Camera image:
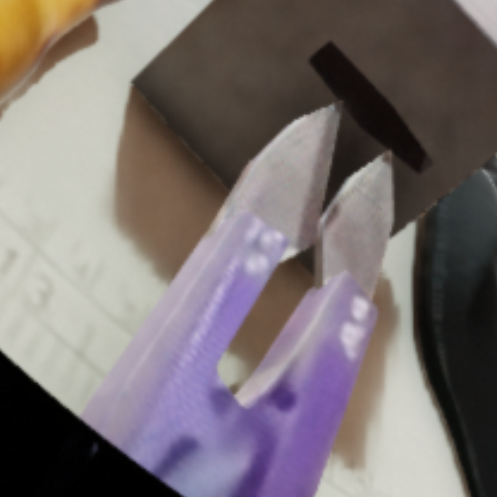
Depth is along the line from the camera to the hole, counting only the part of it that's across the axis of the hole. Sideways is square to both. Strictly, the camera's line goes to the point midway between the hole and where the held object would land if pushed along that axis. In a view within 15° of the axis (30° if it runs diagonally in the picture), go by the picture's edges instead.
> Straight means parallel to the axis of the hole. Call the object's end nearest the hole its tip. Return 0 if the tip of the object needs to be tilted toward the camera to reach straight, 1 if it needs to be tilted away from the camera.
1
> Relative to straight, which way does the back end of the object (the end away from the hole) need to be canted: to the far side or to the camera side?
Camera side
